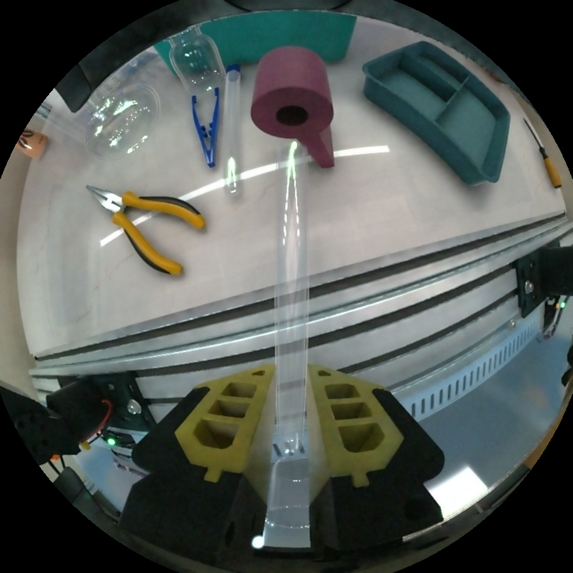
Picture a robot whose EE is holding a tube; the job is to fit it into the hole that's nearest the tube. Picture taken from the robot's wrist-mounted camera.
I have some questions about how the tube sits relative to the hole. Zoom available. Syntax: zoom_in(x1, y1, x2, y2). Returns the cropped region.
zoom_in(200, 50, 390, 240)
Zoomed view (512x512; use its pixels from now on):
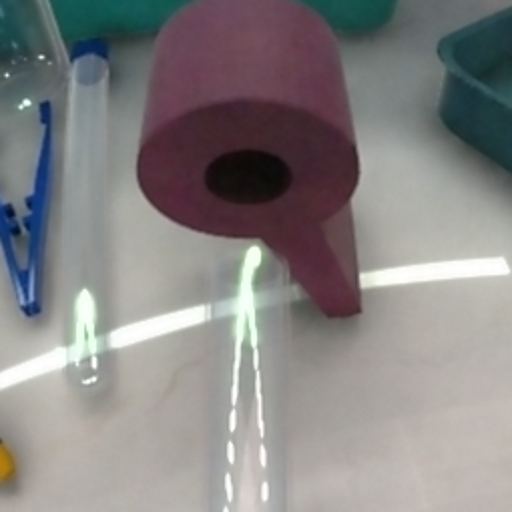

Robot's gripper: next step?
It's lined up and straight, so push it straight in.
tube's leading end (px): (246, 267)
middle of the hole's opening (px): (248, 178)
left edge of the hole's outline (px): (203, 179)
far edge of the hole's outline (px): (248, 204)
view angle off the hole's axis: 46°
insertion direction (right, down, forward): [0.00, -1.00, -0.04]
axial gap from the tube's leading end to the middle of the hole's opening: 22.6 mm
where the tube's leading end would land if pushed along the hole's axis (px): (246, 176)
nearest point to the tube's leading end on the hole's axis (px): (249, 269)
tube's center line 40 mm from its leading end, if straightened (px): (247, 492)
